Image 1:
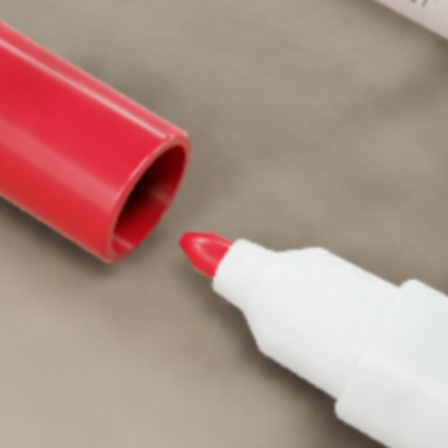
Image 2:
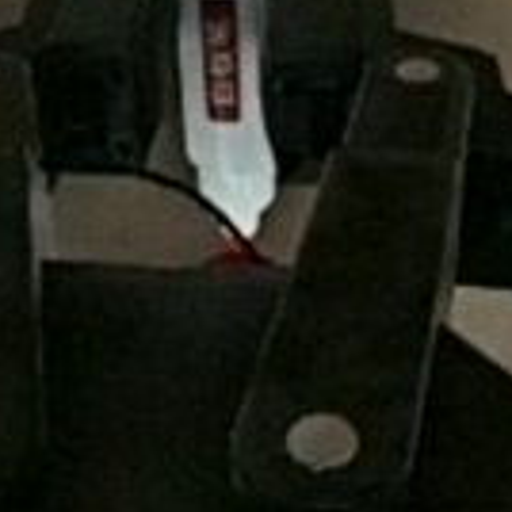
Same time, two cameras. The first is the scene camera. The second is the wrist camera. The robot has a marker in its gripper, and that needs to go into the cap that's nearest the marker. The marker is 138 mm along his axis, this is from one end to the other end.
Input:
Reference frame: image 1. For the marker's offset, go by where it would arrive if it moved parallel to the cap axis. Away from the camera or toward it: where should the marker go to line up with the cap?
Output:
Toward it
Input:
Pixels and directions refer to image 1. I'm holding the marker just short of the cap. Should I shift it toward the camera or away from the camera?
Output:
I should shift it toward the camera.
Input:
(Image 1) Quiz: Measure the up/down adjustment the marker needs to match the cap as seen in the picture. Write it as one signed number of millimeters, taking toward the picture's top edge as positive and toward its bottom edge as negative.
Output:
+1.7 mm
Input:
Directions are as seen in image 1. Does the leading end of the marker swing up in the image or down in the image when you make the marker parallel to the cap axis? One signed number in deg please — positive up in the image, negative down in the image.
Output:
2
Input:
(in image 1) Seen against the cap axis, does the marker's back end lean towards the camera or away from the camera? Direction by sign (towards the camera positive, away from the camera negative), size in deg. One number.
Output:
3
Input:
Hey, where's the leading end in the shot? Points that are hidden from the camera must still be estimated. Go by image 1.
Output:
(183, 238)
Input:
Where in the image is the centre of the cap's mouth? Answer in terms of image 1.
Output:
(149, 199)
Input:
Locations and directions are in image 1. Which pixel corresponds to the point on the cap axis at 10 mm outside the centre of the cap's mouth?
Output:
(225, 246)
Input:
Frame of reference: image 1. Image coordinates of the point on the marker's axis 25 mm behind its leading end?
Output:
(380, 350)
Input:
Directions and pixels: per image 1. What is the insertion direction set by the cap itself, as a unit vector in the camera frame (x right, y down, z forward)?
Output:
[-0.84, -0.51, 0.17]
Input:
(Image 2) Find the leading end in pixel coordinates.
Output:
(240, 248)
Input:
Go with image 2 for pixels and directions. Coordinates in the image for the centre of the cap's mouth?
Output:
(238, 277)
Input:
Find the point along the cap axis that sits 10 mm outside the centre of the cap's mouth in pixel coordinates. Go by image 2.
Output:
(236, 236)
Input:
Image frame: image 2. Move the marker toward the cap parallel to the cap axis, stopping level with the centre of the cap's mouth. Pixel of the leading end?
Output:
(241, 269)
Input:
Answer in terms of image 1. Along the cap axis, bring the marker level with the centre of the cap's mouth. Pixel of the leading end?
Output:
(144, 214)
